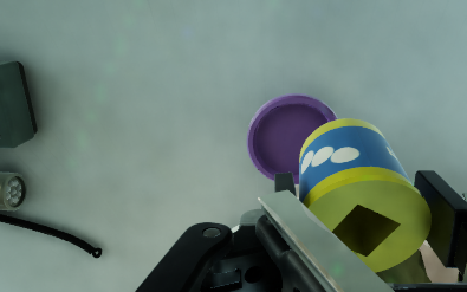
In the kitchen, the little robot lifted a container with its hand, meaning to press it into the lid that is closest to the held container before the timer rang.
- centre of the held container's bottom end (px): [342, 154]
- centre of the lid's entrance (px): [294, 143]
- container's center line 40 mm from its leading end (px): [358, 215]
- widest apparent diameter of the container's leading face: 88 px
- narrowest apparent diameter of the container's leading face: 69 px
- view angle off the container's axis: 36°
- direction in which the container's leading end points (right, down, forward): [-0.01, -0.62, 0.78]
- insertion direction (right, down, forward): [0.06, -0.44, 0.90]
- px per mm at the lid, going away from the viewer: 1.8
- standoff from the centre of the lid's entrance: 3.76 cm
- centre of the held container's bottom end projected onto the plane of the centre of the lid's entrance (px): [335, 127]

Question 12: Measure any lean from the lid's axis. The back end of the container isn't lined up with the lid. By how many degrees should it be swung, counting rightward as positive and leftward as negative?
-2°

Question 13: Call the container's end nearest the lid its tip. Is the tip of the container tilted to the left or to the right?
The tip is tilted to the left.

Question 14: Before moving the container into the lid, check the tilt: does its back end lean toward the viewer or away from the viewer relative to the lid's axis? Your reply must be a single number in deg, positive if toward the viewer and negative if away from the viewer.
-13

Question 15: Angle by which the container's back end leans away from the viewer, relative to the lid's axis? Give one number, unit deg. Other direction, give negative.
13

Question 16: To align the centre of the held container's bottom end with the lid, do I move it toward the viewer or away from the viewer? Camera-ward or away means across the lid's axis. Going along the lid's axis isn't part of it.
away

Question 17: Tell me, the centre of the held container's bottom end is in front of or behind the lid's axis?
in front
